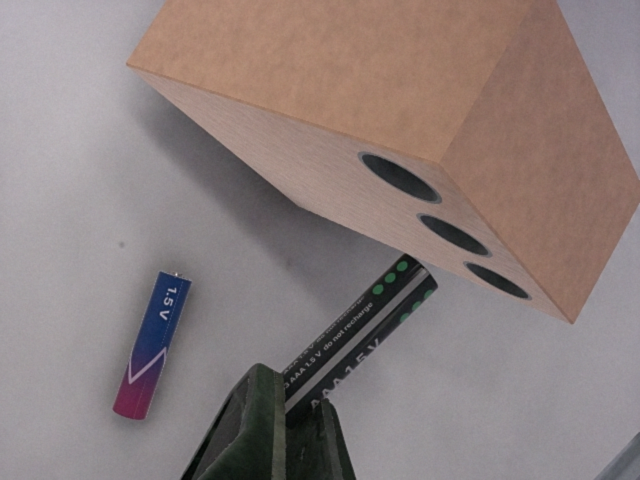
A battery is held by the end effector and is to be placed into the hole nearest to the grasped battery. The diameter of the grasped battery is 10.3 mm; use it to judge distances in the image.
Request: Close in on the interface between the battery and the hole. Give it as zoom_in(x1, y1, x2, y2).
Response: zoom_in(210, 150, 540, 480)
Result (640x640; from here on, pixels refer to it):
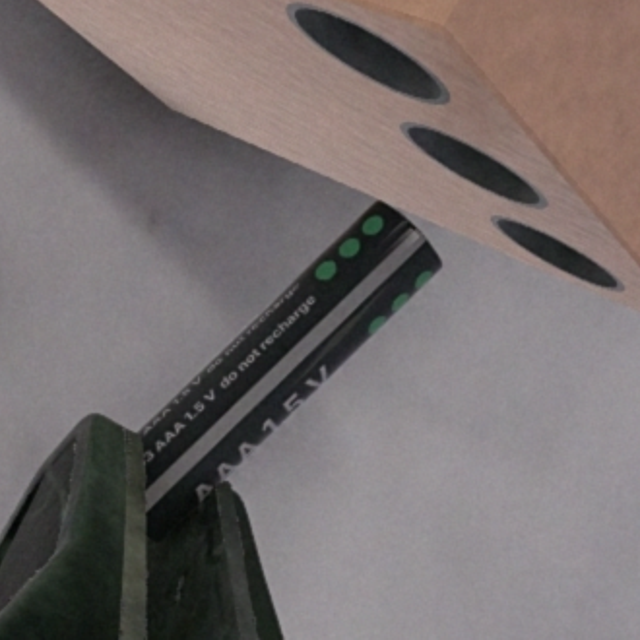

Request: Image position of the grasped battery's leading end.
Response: (412, 230)

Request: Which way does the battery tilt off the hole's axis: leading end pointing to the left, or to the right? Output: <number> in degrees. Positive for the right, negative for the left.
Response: 16

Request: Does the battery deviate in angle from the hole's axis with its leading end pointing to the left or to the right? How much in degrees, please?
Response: right, 16°

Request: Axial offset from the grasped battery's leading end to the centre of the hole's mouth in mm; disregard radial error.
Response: 9.2 mm

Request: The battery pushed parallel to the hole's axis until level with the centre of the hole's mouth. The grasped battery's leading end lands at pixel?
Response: (453, 159)

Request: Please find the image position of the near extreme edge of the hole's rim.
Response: (481, 152)

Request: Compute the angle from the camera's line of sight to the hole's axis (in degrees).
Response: 78°

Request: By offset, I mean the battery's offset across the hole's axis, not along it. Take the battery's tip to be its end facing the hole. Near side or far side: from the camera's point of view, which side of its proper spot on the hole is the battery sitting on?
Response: Far side

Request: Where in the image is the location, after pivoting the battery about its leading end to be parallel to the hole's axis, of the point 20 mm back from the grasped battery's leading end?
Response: (321, 389)

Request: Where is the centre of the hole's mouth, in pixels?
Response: (472, 165)
